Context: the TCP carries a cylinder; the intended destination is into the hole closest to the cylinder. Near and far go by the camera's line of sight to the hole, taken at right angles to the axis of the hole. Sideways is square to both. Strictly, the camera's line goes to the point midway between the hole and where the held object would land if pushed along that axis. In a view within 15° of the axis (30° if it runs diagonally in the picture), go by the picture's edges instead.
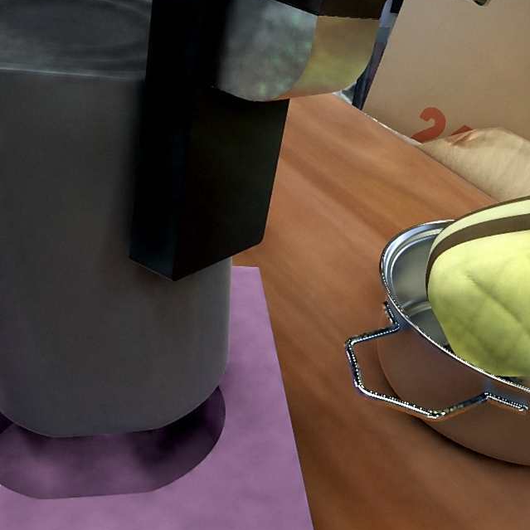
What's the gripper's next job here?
Tilt the cylinder's tail end 5° right and 4° away from the camera, pivoting on its lower end. Move the cylinder 1.5 mm left and 7.9 mm toward the camera. Then guide it straight in.

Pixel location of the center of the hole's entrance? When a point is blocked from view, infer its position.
[104, 410]

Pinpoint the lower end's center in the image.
[113, 354]

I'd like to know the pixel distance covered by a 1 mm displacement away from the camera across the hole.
3.7

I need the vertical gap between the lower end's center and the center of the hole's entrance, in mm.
6.9 mm

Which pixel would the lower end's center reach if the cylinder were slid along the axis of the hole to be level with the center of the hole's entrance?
[113, 381]

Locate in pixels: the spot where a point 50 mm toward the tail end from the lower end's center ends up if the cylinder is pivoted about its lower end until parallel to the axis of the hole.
[116, 101]

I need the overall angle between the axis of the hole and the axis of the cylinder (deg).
7°
